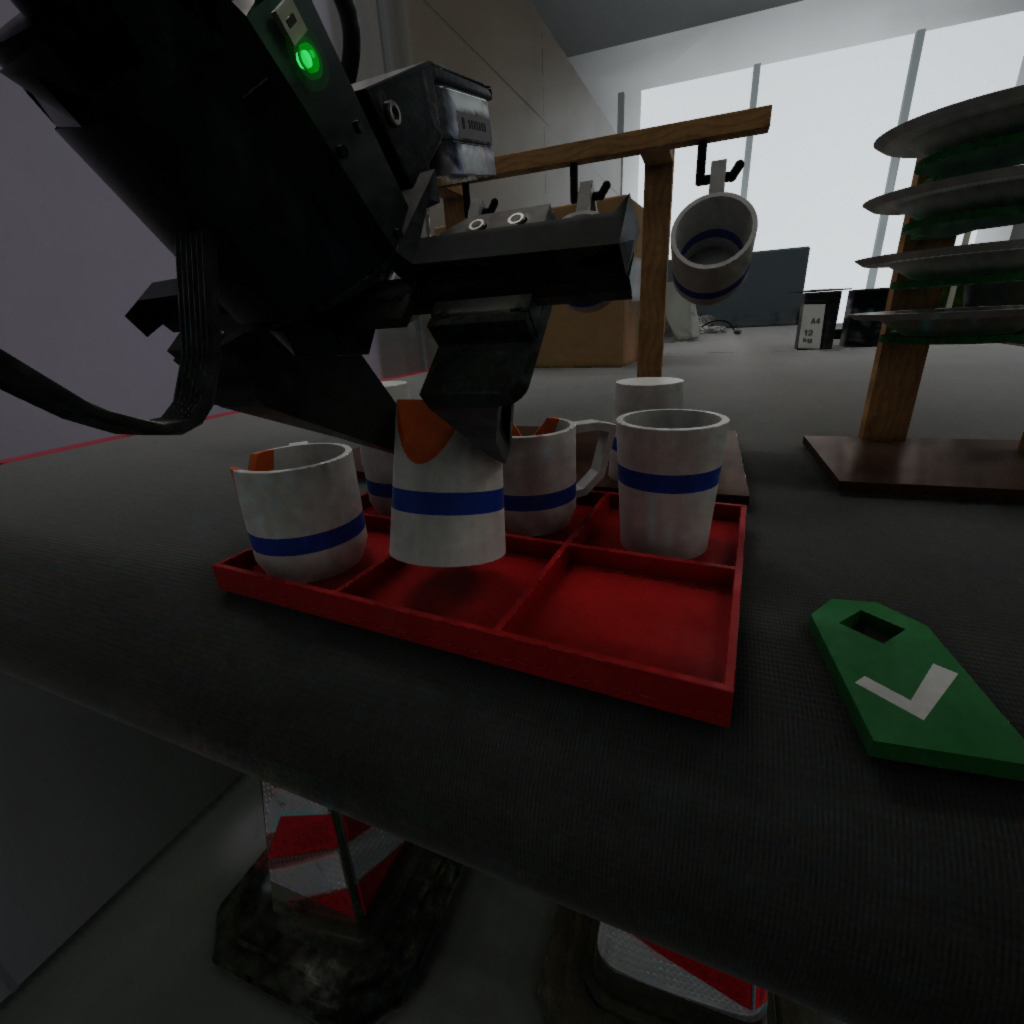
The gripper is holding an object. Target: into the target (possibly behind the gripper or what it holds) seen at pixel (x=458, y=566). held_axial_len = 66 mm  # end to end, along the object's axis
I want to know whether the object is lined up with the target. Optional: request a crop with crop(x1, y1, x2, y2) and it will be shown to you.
crop(230, 270, 660, 700)
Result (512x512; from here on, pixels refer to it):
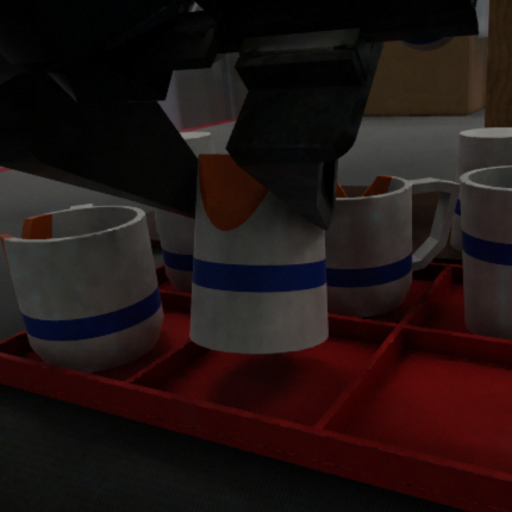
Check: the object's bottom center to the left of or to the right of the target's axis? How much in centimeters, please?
left, 0.37 cm
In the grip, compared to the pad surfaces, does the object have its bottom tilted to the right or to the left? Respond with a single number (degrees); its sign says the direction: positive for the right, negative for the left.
0
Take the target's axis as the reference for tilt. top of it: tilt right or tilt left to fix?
left
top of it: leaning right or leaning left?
right
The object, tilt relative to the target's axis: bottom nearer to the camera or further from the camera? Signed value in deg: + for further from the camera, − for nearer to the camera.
-11
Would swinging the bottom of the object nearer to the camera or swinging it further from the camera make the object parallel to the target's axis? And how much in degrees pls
further, 11 degrees
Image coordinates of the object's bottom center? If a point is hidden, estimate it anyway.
[260, 334]
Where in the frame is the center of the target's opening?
[271, 352]
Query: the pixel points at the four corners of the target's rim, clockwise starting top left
[128, 383], [244, 304], [396, 326], [313, 427]
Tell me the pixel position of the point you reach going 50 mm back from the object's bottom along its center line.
[260, 201]
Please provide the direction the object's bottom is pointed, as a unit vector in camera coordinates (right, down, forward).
[-0.03, 0.98, 0.18]
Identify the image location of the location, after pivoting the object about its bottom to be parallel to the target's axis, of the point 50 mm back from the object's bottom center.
[245, 205]
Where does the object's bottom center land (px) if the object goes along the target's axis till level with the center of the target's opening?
[262, 355]
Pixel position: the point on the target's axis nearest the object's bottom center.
[269, 331]
